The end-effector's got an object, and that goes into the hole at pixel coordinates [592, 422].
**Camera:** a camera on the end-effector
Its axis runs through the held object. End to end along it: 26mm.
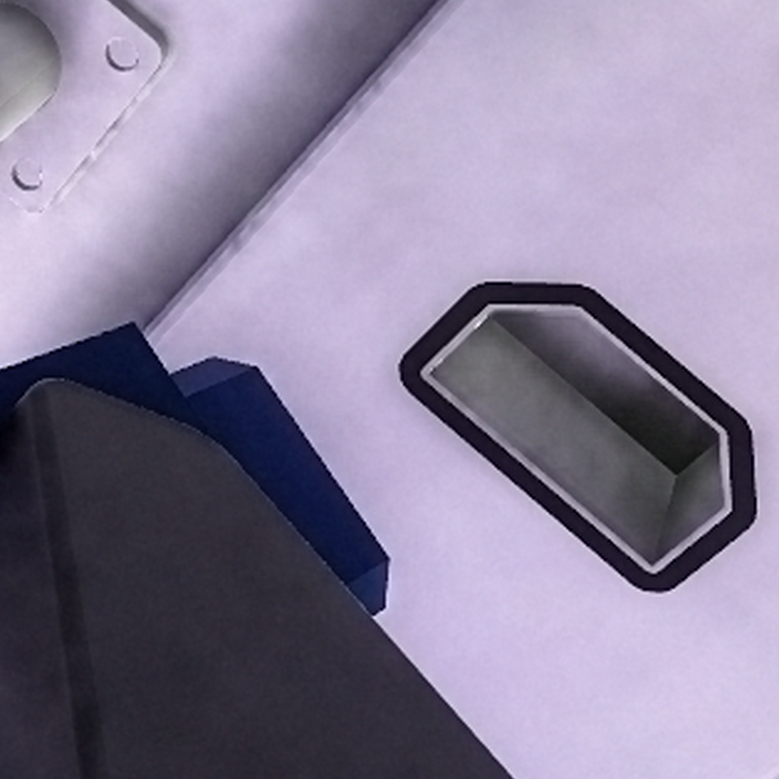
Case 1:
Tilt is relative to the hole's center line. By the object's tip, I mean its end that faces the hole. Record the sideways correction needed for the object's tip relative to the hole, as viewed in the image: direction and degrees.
Left, 17°
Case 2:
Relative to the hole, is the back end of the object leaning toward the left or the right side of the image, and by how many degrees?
Toward the left side, 17 degrees
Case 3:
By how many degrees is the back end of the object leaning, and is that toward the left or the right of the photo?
17°, toward the left.
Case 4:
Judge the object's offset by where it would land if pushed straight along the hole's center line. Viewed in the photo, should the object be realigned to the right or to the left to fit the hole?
Right
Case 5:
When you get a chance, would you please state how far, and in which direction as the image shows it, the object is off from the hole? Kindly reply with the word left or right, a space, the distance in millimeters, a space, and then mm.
left 14.6 mm
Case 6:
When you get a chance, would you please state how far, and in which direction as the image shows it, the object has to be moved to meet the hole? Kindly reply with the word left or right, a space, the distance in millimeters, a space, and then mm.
right 14.6 mm
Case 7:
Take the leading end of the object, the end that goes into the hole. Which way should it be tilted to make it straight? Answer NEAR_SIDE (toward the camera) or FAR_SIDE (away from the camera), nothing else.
NEAR_SIDE
